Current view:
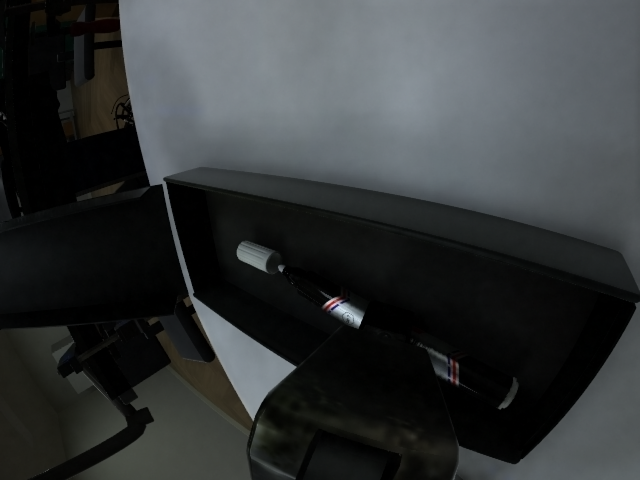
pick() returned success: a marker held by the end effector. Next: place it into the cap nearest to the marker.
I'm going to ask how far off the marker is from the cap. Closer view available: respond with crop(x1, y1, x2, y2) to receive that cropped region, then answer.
crop(230, 210, 330, 310)
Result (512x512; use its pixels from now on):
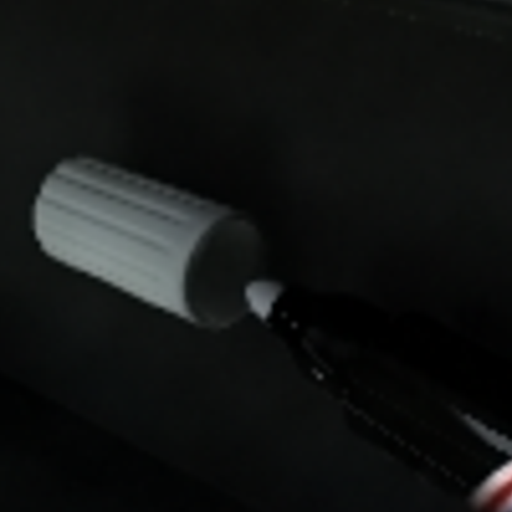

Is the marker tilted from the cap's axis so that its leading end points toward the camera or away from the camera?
Toward

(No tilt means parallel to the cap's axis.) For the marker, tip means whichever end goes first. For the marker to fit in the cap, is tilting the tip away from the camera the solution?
Yes

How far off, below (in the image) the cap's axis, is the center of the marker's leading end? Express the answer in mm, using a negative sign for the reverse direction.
0.7

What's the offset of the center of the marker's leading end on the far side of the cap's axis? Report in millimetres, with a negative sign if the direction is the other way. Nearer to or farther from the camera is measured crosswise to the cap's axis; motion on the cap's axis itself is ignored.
1.6

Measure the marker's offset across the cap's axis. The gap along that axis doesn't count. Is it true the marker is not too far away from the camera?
No

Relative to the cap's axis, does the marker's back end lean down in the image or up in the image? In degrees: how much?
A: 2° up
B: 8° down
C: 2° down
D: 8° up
B

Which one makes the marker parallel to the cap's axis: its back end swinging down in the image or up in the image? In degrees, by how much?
8° up

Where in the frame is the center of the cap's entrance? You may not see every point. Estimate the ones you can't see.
(229,271)

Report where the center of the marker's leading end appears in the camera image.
(249,286)

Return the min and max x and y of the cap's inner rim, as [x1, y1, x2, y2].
[191, 221, 264, 320]

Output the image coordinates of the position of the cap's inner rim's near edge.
(196,258)

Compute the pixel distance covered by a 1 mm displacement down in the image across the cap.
8.9

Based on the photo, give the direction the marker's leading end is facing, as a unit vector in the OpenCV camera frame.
[-0.77, -0.38, 0.51]

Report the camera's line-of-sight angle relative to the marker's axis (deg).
55

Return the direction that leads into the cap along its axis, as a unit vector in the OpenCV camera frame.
[-0.79, -0.23, 0.56]

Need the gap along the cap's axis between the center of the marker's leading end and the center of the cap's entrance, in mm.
2.3

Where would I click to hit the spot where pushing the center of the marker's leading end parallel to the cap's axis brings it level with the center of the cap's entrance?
(235,281)

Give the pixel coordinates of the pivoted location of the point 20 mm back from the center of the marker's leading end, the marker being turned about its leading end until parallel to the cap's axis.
(386,342)
